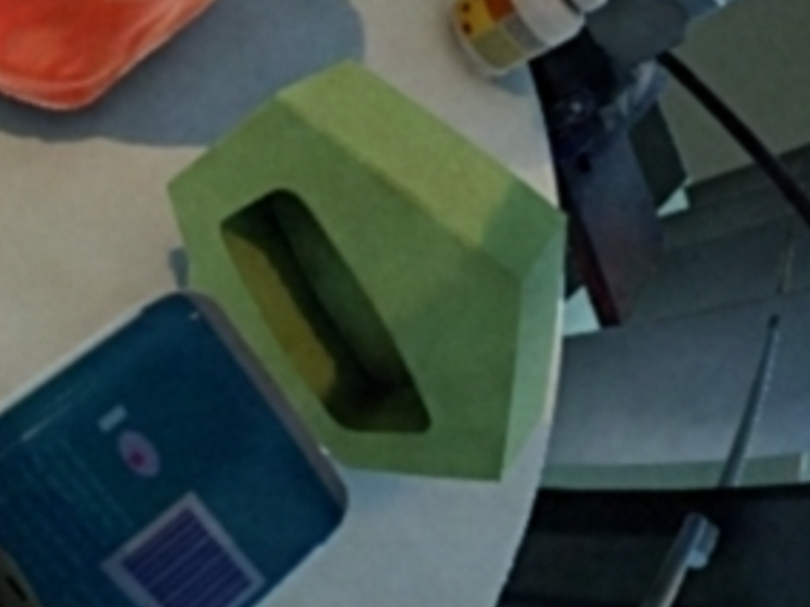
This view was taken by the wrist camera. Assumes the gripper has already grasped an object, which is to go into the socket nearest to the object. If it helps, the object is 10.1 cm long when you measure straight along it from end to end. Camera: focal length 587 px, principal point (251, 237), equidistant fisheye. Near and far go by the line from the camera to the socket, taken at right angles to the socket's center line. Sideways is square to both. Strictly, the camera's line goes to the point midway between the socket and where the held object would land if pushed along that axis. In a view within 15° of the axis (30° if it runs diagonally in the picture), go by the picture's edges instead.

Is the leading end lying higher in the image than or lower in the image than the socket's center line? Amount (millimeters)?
2.6 mm lower

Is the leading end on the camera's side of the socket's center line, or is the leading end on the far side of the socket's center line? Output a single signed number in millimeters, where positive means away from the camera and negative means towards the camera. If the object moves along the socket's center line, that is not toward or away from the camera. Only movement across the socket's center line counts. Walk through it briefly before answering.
Leading end at (256, 397), socket at (319, 326)
Gap along the axis ≈ 25.4 mm
Pushed straight in, it lands at (333, 329)
Its miss has a component of 8.2 px towards the camera
Scale that way ≈ 2.4 px/mm
Offset = 8.2 / 2.4 = 3.4 mm
Answer: -3.4

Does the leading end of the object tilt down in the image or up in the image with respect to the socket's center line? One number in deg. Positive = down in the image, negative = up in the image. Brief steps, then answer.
Leading end at (256, 397)
50 mm back along its center line: (63, 554)
If it were straight, that would be at (62, 556)
The difference has a component of 0.0 px up in the image
At about 5.47 px/mm, that's 0.0 / 5.47 = 0.0 mm
Its back end leans asin(0.0 / 50) = 0° that way
Answer: 0

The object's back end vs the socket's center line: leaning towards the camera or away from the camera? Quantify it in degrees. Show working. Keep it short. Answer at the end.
If it were straight, the object would be seen about 66° from end-on
It's seen about 72° from end-on
Its back end leans 72 - 66 = 6° away from the camera, so its leading end points towards the camera
Answer: 6° away
